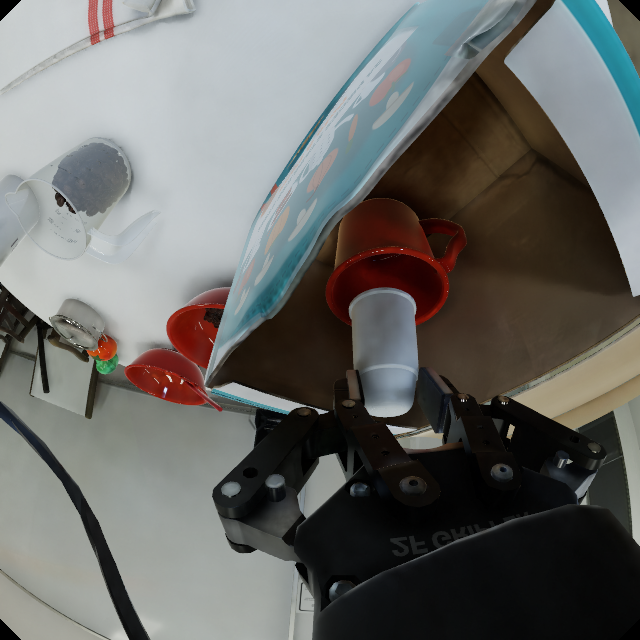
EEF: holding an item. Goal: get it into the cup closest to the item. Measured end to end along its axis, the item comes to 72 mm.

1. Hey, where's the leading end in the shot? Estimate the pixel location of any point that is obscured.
[382, 308]

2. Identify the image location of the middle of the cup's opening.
[388, 297]

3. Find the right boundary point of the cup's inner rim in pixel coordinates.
[444, 292]

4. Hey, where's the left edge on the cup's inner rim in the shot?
[332, 302]

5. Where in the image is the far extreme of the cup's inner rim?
[390, 329]

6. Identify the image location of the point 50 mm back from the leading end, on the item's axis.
[386, 376]

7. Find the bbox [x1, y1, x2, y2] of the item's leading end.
[348, 285, 415, 327]

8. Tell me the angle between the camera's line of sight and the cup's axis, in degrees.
49°

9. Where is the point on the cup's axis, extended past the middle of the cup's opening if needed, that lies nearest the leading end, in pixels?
[389, 313]

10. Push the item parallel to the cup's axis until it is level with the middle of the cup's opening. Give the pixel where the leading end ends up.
[381, 292]

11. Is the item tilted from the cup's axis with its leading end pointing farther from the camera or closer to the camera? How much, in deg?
Closer, 1°

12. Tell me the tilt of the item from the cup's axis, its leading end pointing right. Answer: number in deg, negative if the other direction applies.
+1

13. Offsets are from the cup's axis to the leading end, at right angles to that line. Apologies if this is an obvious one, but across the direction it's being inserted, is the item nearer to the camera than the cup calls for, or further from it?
nearer
